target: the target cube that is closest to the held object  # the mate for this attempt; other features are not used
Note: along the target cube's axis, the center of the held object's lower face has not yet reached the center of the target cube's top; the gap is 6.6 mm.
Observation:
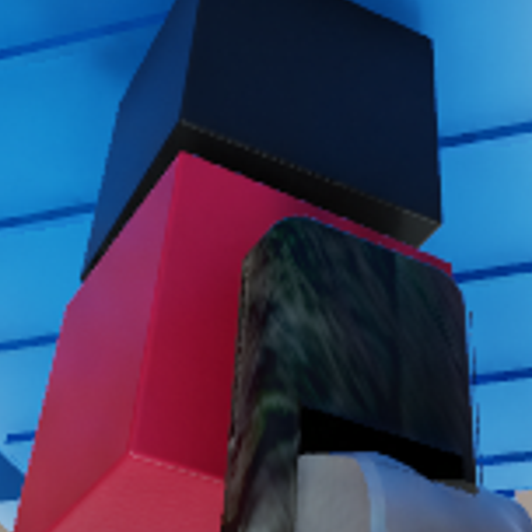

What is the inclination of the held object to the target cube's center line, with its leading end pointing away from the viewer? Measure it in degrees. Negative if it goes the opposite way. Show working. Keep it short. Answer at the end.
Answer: If it were straight, the held object would be seen about 53° from end-on
It's seen about 55° from end-on
Its tail end leans 55 - 53 = 2° away from the viewer, so its leading end points toward the viewer
Answer: -2
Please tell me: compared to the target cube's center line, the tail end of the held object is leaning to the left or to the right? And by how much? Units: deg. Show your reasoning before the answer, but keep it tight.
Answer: Leading end at (251, 284)
10 mm back along its center line: (243, 354)
If it were straight, that would be at (244, 353)
The difference has a component of 1.0 px to the left
At about 8.61 px/mm, that's 1.0 / 8.61 = 0.1 mm
Its tail end leans asin(0.1 / 10) = 1° that way, so its leading end points to the right
Answer: 1° left
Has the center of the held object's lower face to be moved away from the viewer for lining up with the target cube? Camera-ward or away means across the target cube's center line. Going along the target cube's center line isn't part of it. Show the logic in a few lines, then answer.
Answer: Leading end at (251, 284), target cube at (253, 255)
Gap along the axis ≈ 6.6 mm
Pushed straight on, it lands at (254, 243)
Its miss has a component of 12.5 px toward the viewer
Scale that way ≈ 4.93 px/mm
Offset = 12.5 / 4.93 = 2.5 mm
Answer: yes
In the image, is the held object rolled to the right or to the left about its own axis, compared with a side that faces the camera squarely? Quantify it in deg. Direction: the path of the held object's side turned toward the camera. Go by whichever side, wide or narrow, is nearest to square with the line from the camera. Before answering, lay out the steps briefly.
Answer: Across its leading end, its midline runs from (117, 234) to (372, 330)
Square to the camera, that would run from (106, 269) to (393, 299)
So it's rolled about 24° to the right
Answer: 24° right
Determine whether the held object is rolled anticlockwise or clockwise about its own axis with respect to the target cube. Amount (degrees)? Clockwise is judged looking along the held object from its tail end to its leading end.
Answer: 2° clockwise
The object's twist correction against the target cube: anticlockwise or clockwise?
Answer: The twist correction is anticlockwise.
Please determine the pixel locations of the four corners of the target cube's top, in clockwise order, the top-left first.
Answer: (178, 118), (446, 224), (310, 360), (76, 284)
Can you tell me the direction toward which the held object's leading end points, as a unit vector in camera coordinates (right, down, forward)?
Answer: [0.05, -0.78, 0.63]
